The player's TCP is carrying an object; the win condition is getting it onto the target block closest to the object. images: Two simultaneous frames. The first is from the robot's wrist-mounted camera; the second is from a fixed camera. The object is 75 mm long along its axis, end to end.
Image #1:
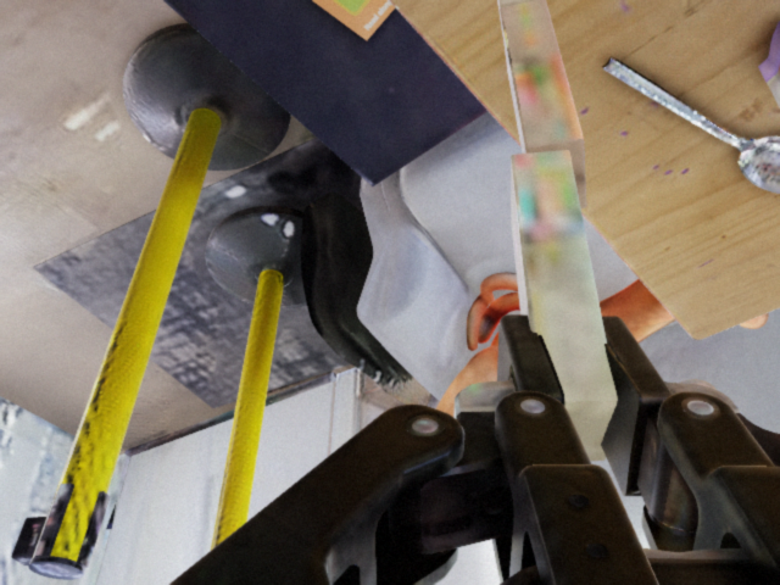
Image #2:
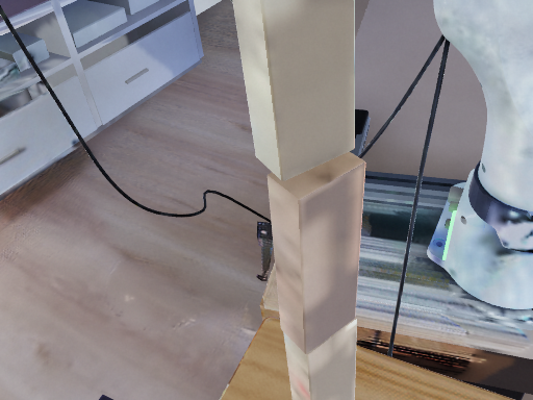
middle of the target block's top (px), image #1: [557, 179]
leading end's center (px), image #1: [538, 187]
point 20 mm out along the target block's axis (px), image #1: [568, 231]
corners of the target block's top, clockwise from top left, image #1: [524, 148], [584, 137], [587, 209], [533, 217]
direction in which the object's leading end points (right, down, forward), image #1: [0.03, -0.76, 0.65]
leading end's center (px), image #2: [305, 153]
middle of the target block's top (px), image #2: [316, 167]
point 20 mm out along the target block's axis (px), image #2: [315, 107]
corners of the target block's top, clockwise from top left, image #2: [265, 174], [331, 139], [367, 161], [299, 200]
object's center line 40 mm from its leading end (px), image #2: [296, 18]
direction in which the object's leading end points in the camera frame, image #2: [0.10, 0.75, 0.65]
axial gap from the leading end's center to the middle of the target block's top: 2.1 mm
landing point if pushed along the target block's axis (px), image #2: [305, 159]
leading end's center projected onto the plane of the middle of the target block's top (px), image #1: [537, 182]
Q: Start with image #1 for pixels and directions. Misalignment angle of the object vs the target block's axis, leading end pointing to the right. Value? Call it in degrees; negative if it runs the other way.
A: +1.1
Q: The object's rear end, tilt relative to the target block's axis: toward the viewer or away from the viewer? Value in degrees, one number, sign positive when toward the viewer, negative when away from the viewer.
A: -0.3
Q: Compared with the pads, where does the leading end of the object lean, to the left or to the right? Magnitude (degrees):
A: right, 1.1 degrees
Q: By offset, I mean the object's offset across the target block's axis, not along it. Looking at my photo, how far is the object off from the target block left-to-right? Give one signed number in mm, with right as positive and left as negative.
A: -5.2 mm
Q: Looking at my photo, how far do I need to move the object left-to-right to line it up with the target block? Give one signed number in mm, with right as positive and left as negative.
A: +5.2 mm
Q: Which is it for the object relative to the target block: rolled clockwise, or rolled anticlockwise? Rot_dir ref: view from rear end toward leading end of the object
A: clockwise
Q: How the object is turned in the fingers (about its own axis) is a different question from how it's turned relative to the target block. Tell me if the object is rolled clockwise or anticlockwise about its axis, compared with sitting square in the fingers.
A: anticlockwise
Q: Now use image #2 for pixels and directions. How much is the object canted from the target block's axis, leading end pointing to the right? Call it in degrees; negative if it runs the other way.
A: +1.0
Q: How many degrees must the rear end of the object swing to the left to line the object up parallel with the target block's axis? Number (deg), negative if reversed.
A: -1.0
